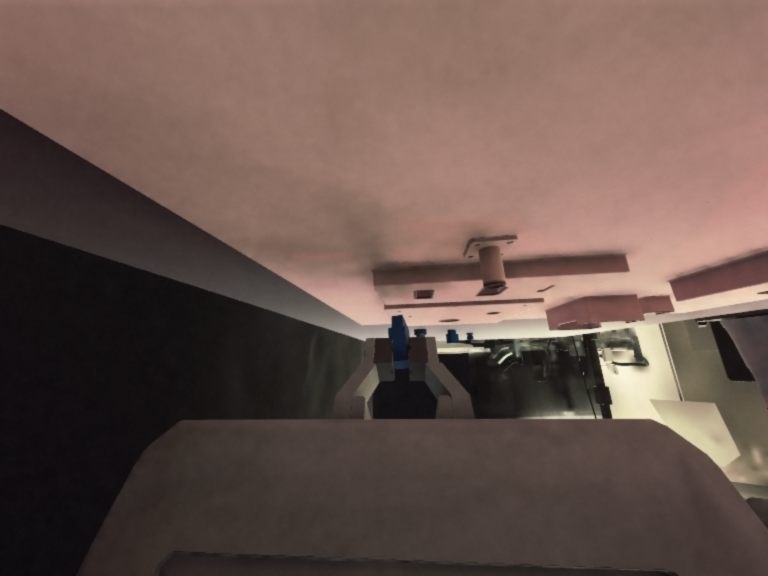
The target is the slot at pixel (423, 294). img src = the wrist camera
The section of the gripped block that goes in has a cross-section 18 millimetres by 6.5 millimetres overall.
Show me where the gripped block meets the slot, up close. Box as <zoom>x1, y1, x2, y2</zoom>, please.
<zoom>300, 260, 440, 400</zoom>
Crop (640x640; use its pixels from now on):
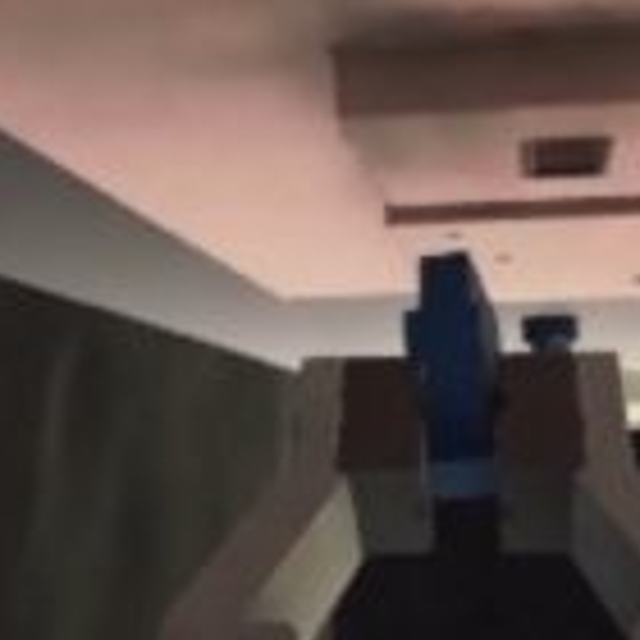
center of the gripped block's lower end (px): [460, 291]

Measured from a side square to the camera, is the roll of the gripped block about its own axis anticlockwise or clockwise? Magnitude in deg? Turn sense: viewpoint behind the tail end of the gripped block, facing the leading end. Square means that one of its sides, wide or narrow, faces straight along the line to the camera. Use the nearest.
anticlockwise, 13 degrees
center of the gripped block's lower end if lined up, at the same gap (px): [574, 278]
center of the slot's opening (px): [566, 159]
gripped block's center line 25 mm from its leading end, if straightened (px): [468, 493]

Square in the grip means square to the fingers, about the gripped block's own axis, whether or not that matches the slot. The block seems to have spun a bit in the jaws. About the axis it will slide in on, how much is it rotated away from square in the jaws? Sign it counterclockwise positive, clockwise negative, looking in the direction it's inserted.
12°

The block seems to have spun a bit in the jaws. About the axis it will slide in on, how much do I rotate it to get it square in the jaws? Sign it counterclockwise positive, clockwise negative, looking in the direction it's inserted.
-12°

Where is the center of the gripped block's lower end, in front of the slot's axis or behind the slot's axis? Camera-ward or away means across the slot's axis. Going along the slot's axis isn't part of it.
behind
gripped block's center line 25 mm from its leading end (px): [465, 473]
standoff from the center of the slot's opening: 14.8 mm
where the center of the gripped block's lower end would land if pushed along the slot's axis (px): [456, 179]
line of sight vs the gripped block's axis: 57 degrees

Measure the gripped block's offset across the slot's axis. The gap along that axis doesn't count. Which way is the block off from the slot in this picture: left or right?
left

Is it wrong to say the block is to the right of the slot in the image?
Yes

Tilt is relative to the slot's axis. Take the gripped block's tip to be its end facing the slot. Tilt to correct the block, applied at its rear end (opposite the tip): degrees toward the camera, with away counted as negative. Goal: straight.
-26°

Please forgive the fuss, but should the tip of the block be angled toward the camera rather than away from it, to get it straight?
Yes
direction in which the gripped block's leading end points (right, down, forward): [0.02, -0.75, 0.66]
